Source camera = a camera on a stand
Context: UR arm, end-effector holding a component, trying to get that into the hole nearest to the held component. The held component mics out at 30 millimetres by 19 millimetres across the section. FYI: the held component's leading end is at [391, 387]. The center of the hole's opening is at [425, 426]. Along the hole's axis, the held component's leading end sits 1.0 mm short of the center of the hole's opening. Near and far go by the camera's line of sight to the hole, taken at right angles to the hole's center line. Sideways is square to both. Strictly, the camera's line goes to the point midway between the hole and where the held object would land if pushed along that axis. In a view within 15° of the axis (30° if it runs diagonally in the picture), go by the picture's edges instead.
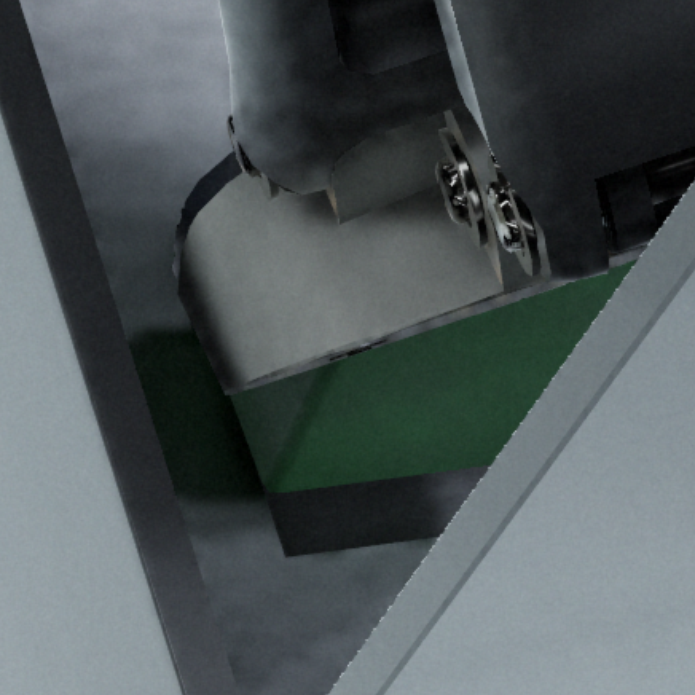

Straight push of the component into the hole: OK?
No. Tilt the component's tail end 3 degrees toward the camera, pivoting on its leading end. Shift the component 0.0041 m right and 0.0011 m toward the camera. Then slide it straight in.

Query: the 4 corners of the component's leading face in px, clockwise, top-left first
[193, 315], [514, 277], [587, 459], [262, 502]

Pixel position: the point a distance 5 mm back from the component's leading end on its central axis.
[407, 354]

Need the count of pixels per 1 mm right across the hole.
11.8

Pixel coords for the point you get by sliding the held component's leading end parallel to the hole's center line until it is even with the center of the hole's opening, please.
[388, 393]

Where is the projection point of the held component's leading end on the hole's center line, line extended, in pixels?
[429, 420]
